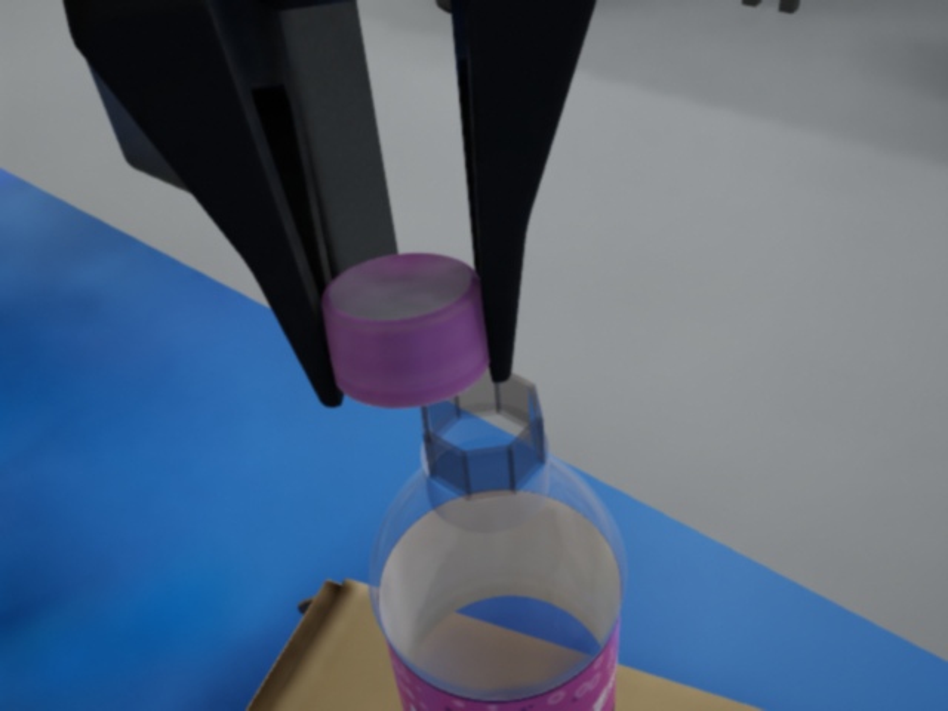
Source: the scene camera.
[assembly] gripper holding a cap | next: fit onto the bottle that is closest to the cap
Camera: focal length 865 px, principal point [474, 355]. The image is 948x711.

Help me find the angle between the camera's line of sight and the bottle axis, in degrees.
44 degrees
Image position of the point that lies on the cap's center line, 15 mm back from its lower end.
[401, 294]
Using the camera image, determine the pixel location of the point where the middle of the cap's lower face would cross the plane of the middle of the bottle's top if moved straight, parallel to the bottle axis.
[417, 395]
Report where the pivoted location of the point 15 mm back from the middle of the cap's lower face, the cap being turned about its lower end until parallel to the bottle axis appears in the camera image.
[401, 303]
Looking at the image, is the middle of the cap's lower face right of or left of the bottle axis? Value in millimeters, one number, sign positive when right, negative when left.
-12
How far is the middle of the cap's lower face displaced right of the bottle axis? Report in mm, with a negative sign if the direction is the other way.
-12
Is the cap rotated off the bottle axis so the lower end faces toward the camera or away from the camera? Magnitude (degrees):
toward, 11 degrees
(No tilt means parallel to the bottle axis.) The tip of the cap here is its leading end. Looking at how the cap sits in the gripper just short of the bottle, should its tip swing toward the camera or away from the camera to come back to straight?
Its tip should swing 11° away from the camera.
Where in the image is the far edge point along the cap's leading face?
[409, 325]
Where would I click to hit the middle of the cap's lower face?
[412, 363]
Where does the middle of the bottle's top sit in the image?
[480, 408]
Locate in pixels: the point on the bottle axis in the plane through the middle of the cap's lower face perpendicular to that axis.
[477, 376]
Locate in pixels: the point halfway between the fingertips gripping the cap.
[417, 386]
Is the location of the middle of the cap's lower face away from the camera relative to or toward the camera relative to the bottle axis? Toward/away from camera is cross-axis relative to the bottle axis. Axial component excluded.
away
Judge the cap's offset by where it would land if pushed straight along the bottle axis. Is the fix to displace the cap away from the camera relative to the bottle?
No
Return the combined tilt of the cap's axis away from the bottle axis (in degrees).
11 degrees
